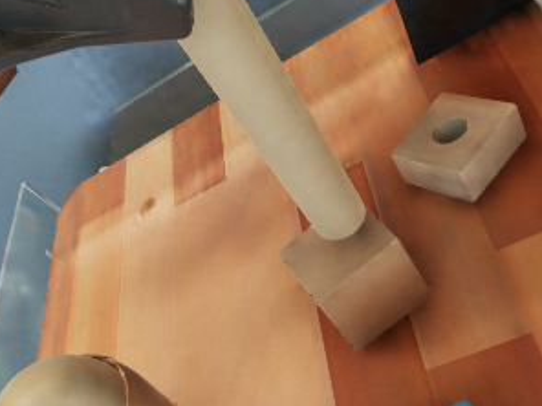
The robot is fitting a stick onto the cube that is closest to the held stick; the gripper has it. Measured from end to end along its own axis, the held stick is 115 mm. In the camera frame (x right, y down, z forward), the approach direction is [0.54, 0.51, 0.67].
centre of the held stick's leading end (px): [339, 217]
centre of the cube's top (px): [334, 245]
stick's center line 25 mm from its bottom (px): [308, 166]
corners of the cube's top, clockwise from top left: [276, 252], [350, 192], [399, 238], [316, 303]
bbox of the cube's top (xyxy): [276, 192, 399, 303]
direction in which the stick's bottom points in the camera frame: [0.47, 0.40, 0.79]
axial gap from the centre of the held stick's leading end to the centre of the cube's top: 7.9 mm
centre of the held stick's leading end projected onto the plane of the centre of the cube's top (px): [350, 233]
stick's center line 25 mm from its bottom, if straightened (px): [300, 159]

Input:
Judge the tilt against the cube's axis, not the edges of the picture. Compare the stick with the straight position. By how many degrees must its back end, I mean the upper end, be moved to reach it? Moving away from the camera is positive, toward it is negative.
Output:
+9.7°

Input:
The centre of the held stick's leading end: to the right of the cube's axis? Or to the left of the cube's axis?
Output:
right

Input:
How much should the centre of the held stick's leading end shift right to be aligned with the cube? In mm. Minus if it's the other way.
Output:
-6.0

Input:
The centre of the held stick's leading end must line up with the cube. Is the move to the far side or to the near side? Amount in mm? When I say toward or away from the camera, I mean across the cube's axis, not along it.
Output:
0.1 mm to the near side

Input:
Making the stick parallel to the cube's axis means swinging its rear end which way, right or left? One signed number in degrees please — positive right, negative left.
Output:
-1.3
